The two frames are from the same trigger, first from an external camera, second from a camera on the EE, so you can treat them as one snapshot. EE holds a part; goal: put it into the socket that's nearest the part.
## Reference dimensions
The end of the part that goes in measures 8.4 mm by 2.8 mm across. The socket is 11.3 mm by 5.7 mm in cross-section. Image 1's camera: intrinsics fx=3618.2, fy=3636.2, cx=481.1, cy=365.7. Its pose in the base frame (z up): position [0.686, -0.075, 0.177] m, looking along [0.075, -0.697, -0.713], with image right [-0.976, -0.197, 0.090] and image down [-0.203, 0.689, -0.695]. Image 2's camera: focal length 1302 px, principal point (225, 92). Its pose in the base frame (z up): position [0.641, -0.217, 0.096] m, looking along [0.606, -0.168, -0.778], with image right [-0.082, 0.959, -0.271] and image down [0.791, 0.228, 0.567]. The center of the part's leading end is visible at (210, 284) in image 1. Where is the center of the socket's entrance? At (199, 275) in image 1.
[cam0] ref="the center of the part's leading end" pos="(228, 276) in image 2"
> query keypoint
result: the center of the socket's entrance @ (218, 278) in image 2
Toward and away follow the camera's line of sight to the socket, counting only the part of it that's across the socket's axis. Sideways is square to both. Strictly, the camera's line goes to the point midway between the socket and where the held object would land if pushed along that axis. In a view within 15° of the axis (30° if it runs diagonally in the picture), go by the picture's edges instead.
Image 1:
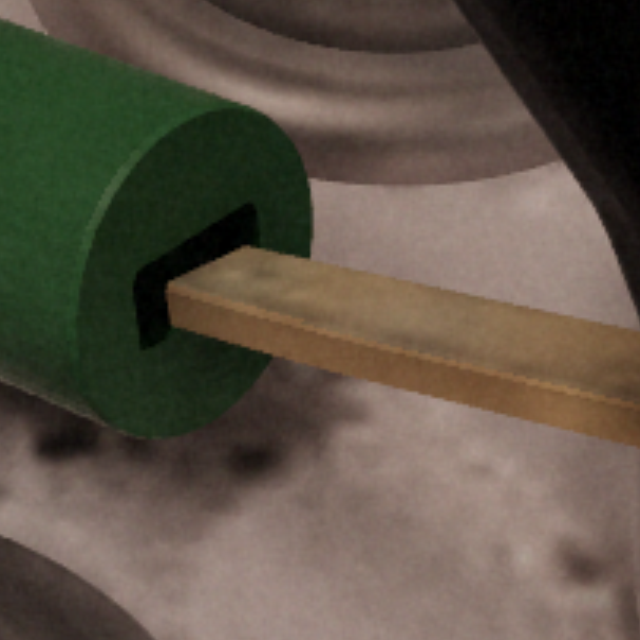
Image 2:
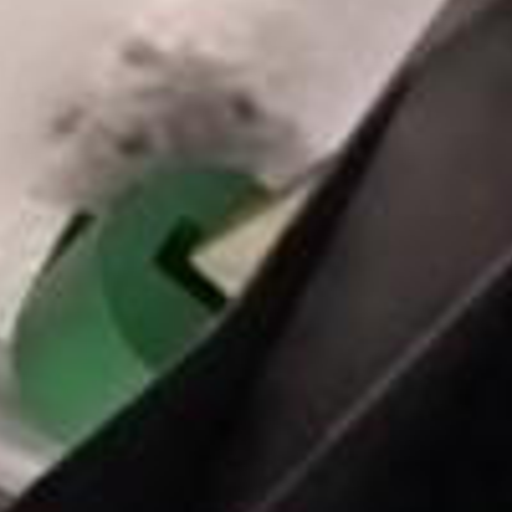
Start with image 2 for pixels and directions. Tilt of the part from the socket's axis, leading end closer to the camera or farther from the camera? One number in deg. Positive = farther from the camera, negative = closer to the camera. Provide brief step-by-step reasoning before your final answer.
If it were straight, the part would be seen about 32° from end-on
It's seen about 25° from end-on
Its rear end leans 32 - 25 = 7° closer to the camera, so its leading end points farther from the camera
So: 7

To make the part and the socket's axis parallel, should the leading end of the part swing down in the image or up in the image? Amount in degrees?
down, 3 degrees

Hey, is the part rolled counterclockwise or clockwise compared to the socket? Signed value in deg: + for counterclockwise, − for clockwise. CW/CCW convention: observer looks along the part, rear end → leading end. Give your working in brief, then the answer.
Across its leading end, its midline runs from (196, 244) to (260, 308)
Matched to the socket, that would run from (193, 248) to (263, 304)
So it's rolled about 6° clockwise
So: -6

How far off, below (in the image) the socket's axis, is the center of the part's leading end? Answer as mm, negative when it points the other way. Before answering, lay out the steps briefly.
Leading end at (228, 276), socket at (218, 278)
Gap along the axis ≈ 1.4 mm
Pushed straight in, it lands at (221, 281)
Its miss has a component of 4.4 px down in the image
Scale that way ≈ 11.82 px/mm
Offset = 4.4 / 11.82 = 0.4 mm
So: 0.4

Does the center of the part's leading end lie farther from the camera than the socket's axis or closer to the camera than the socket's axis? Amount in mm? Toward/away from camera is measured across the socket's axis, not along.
farther, 0.1 mm

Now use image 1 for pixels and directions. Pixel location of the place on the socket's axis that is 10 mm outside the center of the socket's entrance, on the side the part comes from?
(319, 322)

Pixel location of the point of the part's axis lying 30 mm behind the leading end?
(581, 372)

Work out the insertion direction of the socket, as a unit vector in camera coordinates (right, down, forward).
[-0.77, -0.30, 0.56]

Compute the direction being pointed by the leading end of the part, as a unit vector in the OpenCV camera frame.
[-0.75, -0.18, 0.64]

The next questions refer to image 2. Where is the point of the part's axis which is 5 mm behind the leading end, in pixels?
(251, 264)

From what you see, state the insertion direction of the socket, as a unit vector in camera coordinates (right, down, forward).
[-0.43, 0.43, 0.79]

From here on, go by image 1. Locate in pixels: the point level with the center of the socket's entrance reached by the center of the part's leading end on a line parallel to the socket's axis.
(194, 277)
